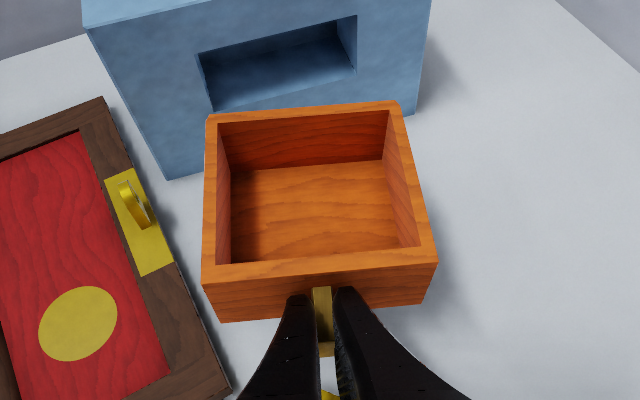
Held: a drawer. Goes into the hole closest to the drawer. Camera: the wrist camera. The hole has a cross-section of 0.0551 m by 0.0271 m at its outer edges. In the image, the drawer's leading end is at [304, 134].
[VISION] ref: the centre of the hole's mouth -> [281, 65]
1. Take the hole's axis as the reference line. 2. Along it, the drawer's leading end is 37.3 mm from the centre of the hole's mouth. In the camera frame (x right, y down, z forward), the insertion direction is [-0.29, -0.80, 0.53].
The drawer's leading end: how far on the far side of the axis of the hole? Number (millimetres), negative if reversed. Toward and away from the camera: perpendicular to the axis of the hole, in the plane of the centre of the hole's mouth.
-6.0
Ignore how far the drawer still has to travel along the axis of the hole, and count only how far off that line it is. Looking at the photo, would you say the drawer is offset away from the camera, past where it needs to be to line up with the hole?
No
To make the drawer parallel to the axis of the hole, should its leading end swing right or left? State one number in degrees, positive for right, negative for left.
-11
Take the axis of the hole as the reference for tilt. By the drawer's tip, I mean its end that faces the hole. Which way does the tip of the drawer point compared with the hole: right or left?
Right
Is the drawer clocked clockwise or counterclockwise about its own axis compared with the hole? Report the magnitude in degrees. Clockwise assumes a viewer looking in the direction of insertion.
clockwise, 3 deg
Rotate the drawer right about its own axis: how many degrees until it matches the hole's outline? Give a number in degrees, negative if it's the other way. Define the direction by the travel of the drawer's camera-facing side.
-3
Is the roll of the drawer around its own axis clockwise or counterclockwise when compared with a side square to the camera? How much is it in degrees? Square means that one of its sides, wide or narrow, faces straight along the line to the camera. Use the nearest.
clockwise, 2 deg
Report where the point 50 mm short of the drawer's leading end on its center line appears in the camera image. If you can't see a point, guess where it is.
[321, 290]
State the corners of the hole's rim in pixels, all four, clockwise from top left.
[193, 54], [357, 14], [357, 75], [213, 112]
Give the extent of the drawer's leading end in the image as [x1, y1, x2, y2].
[207, 98, 396, 166]
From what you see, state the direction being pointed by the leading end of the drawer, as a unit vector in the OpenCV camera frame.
[-0.10, -0.83, 0.54]
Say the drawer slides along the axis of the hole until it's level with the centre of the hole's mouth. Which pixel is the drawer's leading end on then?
[274, 54]
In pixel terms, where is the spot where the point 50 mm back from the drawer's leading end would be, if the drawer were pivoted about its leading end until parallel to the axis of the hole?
[359, 282]
